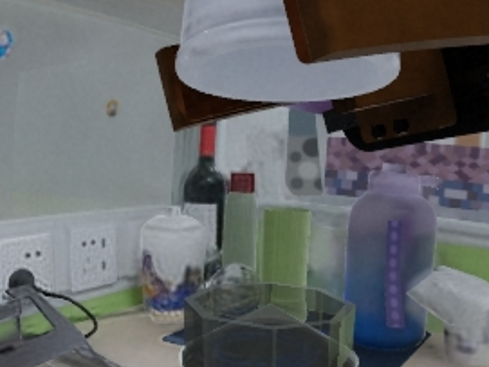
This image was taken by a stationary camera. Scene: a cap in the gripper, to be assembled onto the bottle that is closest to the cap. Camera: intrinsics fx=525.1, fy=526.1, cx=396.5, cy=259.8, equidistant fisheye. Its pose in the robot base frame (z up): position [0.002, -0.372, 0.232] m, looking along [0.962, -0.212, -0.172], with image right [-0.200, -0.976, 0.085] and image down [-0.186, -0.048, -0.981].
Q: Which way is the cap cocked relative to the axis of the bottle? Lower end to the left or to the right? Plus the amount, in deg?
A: Right, 4°

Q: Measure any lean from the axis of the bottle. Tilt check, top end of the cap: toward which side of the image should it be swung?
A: Right

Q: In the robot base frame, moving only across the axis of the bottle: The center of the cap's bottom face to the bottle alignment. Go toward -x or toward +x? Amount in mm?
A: +x, 2 mm

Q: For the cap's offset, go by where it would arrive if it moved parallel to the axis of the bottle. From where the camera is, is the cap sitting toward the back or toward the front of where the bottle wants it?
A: front

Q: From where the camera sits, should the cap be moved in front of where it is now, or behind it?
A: behind

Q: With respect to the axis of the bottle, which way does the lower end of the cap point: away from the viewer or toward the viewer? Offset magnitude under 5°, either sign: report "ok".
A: Toward

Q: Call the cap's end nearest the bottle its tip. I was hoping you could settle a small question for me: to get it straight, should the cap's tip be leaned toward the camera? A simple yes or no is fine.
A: No

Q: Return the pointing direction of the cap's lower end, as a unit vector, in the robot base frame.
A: [-0.13, -0.07, -0.99]

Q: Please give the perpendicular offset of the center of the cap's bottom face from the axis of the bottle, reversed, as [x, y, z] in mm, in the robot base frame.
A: [1.7, 0.4, 0.0]

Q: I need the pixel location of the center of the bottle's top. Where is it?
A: (270,301)

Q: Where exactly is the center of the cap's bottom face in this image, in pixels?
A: (287,76)

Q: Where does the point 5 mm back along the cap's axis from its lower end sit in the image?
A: (288,42)

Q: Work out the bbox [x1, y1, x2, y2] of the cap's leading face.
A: [174, 37, 399, 103]

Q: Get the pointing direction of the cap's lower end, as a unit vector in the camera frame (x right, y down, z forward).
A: [0.01, 1.00, 0.06]

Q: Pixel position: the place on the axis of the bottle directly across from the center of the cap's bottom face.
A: (284,78)

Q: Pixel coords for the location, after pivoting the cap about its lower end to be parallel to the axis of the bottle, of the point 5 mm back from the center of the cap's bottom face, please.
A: (291,41)

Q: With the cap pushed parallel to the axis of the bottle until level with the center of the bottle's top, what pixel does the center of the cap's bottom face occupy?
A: (272,304)
